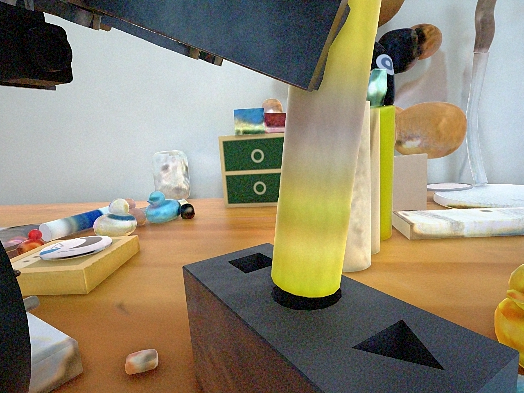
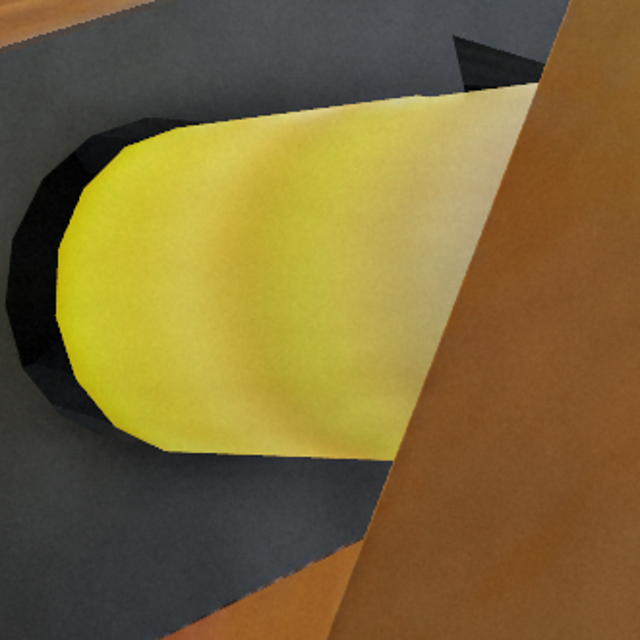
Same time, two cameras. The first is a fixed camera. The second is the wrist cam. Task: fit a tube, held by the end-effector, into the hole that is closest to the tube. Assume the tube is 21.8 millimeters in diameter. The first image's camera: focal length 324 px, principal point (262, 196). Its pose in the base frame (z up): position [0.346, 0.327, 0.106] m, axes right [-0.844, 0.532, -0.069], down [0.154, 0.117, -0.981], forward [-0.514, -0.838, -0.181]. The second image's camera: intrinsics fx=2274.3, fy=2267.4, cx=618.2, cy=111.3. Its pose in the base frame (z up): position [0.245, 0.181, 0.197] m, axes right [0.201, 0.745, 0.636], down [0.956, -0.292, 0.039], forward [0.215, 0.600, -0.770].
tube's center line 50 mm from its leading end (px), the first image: (323, 122)
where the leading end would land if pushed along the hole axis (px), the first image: (305, 292)
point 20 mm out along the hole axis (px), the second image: (313, 310)
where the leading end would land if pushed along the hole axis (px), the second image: (163, 283)
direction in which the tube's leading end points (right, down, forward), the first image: [-0.07, 0.97, 0.24]
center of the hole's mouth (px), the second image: (160, 280)

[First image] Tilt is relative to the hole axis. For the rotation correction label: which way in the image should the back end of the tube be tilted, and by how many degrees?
Left, 9°

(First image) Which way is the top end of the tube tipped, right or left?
It's tipped right.
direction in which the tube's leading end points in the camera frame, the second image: [-0.71, 0.08, 0.70]

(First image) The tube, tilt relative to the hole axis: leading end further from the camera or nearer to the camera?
further

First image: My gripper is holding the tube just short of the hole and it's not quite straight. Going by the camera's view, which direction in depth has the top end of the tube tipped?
Toward the camera
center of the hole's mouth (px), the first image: (306, 292)

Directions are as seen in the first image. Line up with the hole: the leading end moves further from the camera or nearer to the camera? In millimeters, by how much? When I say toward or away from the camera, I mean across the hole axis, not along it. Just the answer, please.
further, 0.3 mm
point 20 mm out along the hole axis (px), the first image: (303, 233)
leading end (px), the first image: (305, 279)
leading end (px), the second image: (194, 289)

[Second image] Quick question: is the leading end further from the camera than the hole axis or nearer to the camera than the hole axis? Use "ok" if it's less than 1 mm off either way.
ok

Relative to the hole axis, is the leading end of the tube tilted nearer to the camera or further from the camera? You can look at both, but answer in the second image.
nearer

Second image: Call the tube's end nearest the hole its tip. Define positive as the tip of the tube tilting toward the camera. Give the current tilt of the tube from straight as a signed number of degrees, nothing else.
4
